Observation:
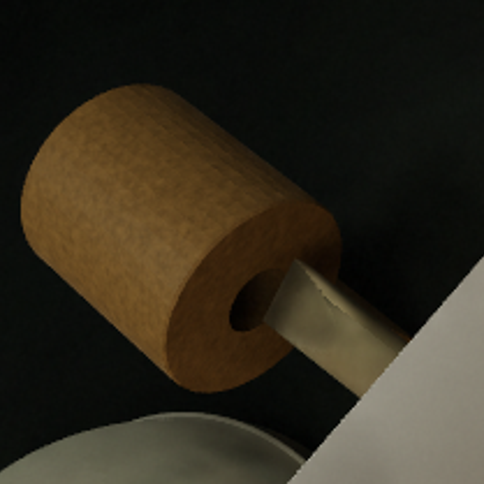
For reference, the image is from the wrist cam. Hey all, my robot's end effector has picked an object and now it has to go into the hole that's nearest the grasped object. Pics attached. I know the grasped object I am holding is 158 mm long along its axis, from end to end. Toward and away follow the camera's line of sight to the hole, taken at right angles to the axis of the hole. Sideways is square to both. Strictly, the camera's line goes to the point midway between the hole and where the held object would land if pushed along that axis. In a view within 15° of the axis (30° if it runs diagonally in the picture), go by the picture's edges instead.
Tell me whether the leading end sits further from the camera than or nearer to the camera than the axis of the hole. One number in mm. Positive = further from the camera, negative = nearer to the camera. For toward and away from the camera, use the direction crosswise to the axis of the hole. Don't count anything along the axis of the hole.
2.4
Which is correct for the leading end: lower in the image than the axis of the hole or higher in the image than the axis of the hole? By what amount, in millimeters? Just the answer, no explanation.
4.3 mm higher
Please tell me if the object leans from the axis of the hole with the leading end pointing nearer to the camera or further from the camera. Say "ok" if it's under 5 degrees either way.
Further
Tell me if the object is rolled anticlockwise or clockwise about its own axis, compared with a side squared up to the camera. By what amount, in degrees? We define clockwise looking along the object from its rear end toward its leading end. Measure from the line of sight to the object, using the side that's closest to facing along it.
16 degrees anticlockwise
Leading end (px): [282, 290]
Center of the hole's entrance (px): [258, 300]
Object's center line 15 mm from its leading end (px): [328, 326]
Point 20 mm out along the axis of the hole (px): [331, 361]
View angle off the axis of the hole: 56 degrees
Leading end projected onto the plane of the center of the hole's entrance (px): [278, 287]
